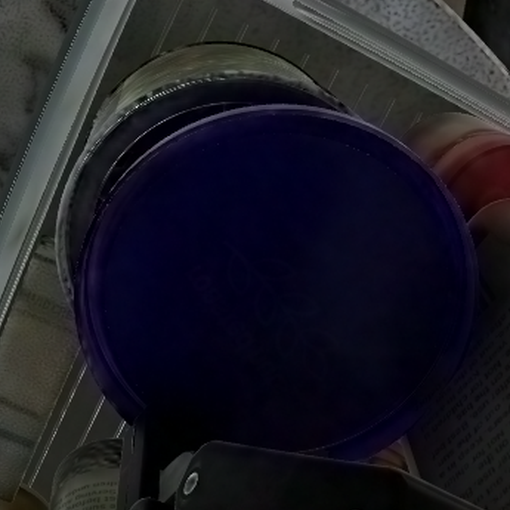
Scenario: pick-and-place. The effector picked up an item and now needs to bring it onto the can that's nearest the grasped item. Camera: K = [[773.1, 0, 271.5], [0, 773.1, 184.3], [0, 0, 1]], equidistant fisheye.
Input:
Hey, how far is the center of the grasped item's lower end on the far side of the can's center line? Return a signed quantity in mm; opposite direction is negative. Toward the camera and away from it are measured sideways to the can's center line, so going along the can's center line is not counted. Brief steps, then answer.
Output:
Leading end at (276, 299), can at (236, 251)
Gap along the axis ≈ 18.1 mm
Pushed straight on, it lands at (266, 267)
Its miss has a component of 23.4 px away from the camera
Scale that way ≈ 3.85 px/mm
Offset = 23.4 / 3.85 = 6.1 mm
=> +6.1
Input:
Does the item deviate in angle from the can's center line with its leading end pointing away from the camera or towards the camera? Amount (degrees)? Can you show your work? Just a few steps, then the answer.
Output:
Leading end at (276, 299)
10 mm back along its center line: (280, 318)
If it were straight, that would be at (283, 319)
The difference has a component of 2.0 px towards the camera
At about 4.26 px/mm, that's 2.0 / 4.26 = 0.5 mm
Its tail end leans asin(0.5 / 10) = 3° that way, so its leading end points away from the camera
=> Away, 3°
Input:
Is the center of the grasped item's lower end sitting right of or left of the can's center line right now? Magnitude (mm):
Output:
Right, 5.8 mm
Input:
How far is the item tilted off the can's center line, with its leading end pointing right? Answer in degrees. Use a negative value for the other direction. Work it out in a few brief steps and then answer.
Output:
Leading end at (276, 299)
10 mm back along its center line: (280, 318)
If it were straight, that would be at (283, 319)
The difference has a component of 2.5 px left
At about 4.85 px/mm, that's 2.5 / 4.85 = 0.5 mm
Its tail end leans asin(0.5 / 10) = 3° that way, so its leading end points right
=> +3
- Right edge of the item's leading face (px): (462, 246)
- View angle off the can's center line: 22°
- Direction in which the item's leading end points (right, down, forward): [-0.07, -0.26, 0.96]
